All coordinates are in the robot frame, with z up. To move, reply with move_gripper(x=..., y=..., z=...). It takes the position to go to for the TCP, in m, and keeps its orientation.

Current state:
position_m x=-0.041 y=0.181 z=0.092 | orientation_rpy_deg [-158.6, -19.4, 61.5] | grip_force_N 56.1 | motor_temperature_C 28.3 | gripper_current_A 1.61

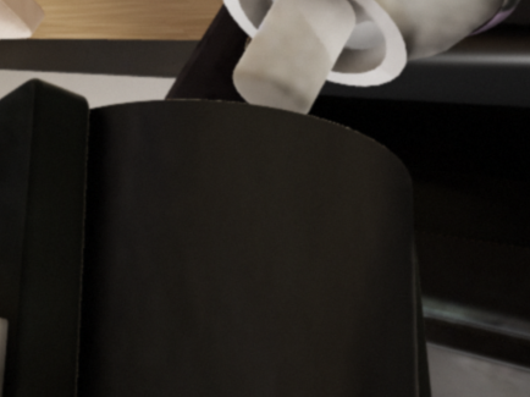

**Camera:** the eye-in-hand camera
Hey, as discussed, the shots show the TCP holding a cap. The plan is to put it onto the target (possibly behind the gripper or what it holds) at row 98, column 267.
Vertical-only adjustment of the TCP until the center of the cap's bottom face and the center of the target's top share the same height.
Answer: move_gripper(x=-0.041, y=0.181, z=0.076)
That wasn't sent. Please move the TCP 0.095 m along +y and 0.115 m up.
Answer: move_gripper(x=-0.041, y=0.276, z=0.207)
